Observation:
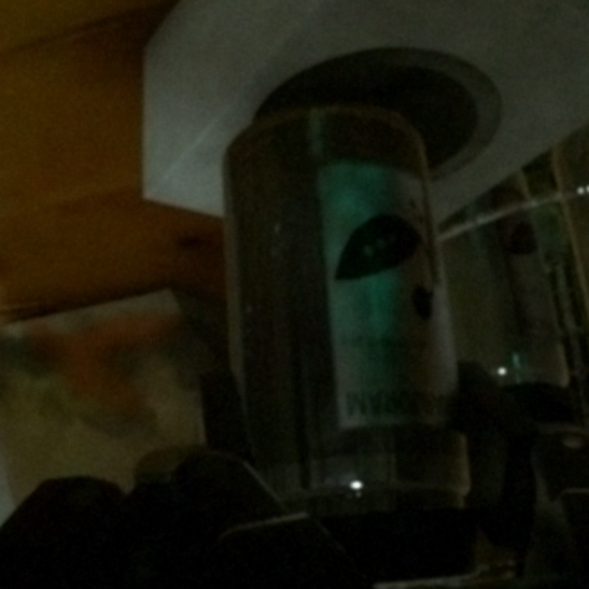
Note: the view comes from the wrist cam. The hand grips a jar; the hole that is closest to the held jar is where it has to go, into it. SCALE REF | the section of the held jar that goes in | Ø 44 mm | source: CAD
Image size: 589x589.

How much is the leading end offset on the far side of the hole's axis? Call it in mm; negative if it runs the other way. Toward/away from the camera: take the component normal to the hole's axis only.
-6.9
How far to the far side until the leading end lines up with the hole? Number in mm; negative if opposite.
6.9
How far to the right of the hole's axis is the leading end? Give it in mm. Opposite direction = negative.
-13.0
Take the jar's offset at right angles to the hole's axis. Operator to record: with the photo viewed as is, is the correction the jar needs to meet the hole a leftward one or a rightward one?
Rightward
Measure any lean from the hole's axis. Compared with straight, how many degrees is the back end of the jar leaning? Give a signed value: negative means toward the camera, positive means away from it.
+4°
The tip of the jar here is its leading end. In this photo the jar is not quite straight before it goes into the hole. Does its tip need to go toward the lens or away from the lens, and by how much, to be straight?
Away from the lens, 4°
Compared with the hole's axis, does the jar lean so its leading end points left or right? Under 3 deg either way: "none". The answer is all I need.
none
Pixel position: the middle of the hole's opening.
(377, 131)
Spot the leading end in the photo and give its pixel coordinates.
(321, 153)
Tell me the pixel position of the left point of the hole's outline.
(275, 145)
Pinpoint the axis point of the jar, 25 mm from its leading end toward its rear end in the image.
(333, 259)
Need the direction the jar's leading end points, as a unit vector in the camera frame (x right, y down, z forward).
[-0.04, -0.93, 0.35]
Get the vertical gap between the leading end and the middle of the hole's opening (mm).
8.4
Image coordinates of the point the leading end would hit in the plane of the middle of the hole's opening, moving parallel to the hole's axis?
(317, 121)
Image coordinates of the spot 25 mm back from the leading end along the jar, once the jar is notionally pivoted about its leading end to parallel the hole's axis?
(334, 255)
